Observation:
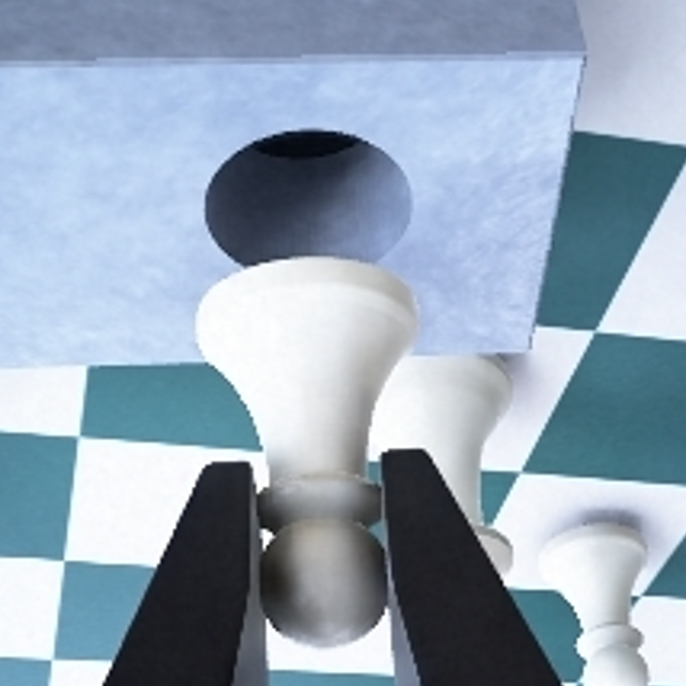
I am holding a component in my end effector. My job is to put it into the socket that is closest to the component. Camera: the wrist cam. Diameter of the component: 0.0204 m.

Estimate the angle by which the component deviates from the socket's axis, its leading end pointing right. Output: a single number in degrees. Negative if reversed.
-0.1

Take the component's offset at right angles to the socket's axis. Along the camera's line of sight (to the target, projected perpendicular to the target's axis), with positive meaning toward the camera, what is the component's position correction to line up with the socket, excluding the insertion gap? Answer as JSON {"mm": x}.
{"mm": -4.2}

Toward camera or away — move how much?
4.2 mm away from the camera.

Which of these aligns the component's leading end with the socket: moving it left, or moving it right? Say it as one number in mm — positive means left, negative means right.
-0.7

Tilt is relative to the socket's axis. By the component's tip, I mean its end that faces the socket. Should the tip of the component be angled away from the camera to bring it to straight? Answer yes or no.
yes

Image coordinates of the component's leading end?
(307,306)

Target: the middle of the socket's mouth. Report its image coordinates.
(308,209)

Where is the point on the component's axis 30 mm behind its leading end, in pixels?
(326,618)

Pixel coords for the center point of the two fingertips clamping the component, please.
(306,488)

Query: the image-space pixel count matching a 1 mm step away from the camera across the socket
7.1

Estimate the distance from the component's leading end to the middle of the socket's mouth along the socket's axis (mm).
17.1 mm

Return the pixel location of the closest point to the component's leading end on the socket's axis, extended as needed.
(316,335)

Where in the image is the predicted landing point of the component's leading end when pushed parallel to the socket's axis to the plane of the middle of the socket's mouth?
(300,179)
